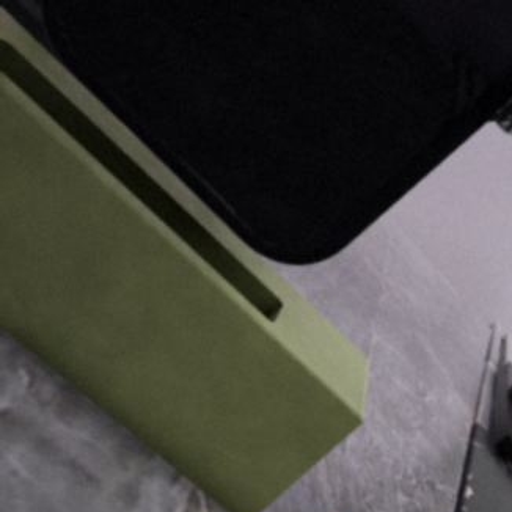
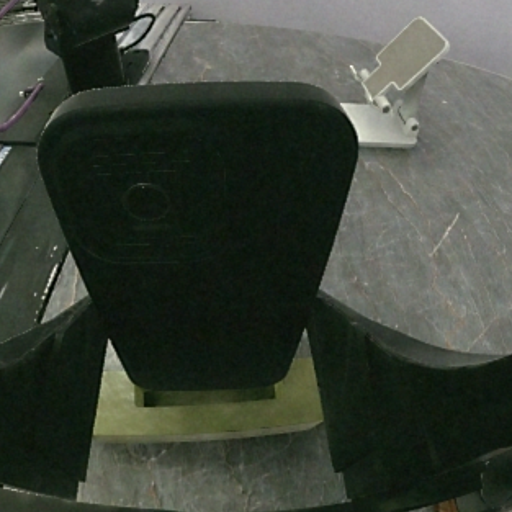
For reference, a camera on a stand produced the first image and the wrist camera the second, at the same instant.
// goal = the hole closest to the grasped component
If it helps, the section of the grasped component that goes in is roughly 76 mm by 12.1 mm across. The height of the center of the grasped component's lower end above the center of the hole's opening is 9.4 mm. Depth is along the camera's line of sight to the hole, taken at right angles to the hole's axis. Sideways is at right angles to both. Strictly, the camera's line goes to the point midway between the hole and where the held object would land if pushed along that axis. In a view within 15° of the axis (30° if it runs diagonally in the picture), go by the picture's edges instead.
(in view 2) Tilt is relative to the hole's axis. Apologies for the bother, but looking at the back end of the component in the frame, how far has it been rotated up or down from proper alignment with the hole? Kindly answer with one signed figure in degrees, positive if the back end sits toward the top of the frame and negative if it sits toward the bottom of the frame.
+7.5°
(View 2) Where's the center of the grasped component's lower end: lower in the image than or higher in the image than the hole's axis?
Higher
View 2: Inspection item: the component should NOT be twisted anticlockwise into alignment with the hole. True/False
False
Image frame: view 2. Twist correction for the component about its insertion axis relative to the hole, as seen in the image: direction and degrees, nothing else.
counterclockwise 2.2°
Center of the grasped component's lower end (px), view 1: (169, 157)
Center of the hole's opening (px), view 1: (142, 185)
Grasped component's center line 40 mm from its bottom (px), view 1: (303, 26)
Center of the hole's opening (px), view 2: (209, 390)
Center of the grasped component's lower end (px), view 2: (208, 380)
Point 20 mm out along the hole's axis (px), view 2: (208, 380)
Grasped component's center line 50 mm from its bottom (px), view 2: (206, 334)
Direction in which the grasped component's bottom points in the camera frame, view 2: [0.03, 0.69, 0.72]
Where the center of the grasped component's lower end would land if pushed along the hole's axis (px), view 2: (208, 385)
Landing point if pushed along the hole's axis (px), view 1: (137, 186)
